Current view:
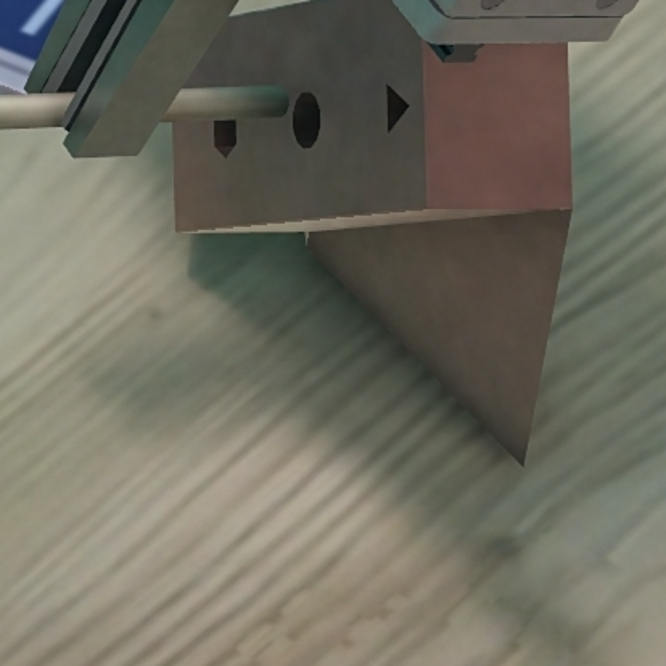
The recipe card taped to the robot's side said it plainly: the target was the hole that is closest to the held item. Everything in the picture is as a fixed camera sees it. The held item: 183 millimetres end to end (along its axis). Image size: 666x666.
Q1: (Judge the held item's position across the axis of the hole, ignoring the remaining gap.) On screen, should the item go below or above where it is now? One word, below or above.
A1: below
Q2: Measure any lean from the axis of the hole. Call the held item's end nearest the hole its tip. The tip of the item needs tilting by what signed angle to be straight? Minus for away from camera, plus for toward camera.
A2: +13°
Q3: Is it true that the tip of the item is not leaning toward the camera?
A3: Yes
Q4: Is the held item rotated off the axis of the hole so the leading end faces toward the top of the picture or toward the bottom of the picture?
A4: up
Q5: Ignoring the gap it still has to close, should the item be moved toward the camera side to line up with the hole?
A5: Yes
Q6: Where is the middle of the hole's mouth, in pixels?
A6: [306, 120]
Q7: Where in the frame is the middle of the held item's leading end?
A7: [281, 101]
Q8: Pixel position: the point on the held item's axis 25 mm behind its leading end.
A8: [182, 105]
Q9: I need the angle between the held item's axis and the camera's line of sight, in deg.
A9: 48
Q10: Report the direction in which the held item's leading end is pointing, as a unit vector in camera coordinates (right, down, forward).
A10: [0.70, -0.07, 0.71]
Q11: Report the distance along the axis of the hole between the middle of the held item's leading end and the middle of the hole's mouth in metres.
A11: 0.0037 m
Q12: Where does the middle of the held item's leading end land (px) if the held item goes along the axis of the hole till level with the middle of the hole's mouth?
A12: [297, 101]
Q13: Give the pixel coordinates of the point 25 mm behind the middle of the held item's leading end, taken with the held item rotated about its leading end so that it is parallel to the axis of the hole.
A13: [165, 99]
